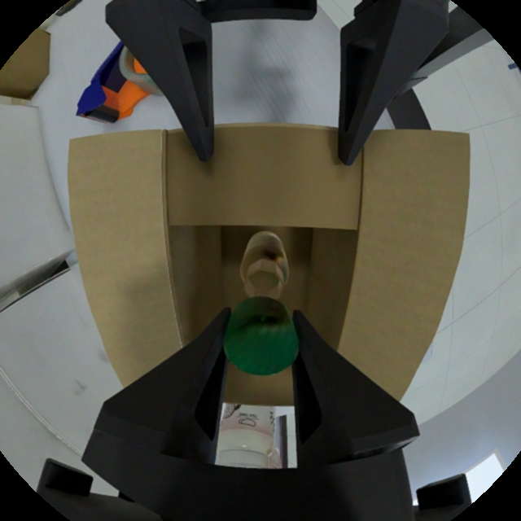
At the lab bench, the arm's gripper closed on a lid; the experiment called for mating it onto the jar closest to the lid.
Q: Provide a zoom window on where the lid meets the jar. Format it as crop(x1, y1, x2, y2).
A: crop(200, 250, 330, 380)
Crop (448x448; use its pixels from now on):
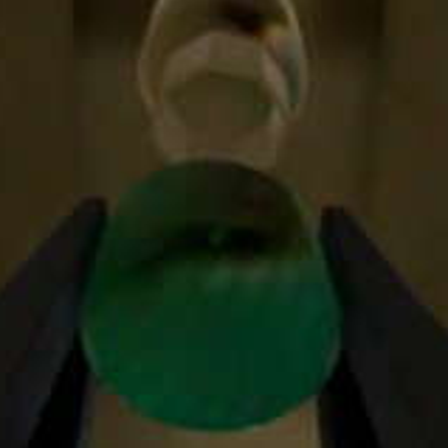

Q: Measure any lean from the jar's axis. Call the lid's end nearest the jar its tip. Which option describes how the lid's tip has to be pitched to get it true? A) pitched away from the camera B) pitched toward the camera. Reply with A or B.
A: B

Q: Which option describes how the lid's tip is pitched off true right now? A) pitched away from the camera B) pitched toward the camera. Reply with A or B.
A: A

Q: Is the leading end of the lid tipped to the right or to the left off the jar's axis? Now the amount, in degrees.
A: 1.2 deg left

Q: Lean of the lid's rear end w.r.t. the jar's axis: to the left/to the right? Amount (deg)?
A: 1.2 deg right

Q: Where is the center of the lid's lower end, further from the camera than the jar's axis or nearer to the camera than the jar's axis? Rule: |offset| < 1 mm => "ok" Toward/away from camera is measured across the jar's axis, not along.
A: Further

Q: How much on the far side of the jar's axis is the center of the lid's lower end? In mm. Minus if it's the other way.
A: 3.8
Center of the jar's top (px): (219, 128)
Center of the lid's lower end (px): (210, 258)
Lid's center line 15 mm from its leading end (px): (209, 311)
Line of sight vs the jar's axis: 25.4 deg
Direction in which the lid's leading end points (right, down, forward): [0.02, -0.19, 0.98]
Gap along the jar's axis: 36.8 mm
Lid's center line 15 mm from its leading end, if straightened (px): (205, 323)
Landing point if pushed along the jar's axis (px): (220, 146)
